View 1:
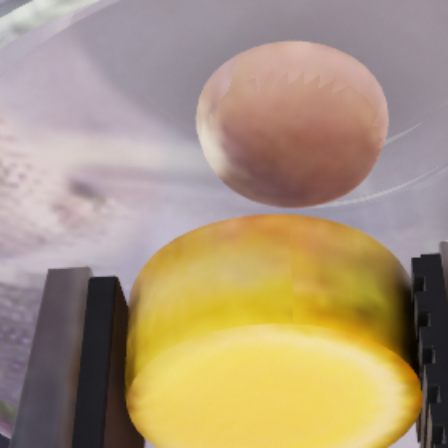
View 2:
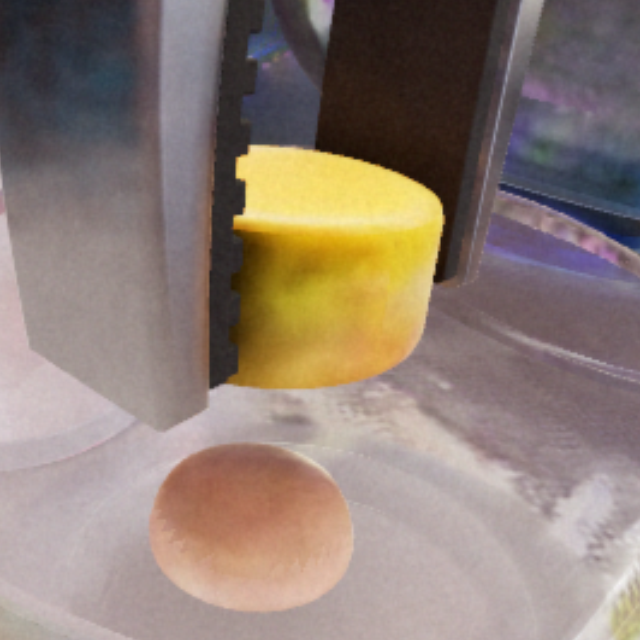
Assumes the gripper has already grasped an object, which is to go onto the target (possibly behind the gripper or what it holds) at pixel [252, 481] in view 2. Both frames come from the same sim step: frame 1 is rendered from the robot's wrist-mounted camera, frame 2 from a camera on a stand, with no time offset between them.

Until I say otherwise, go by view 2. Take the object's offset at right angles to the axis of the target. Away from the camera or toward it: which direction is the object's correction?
Toward the camera.
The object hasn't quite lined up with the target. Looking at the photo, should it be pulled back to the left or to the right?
It should be pulled back to the left.
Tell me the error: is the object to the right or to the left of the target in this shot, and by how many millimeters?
To the right, 0.6 millimeters
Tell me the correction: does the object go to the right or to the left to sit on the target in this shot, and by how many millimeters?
To the left, 0.6 millimeters
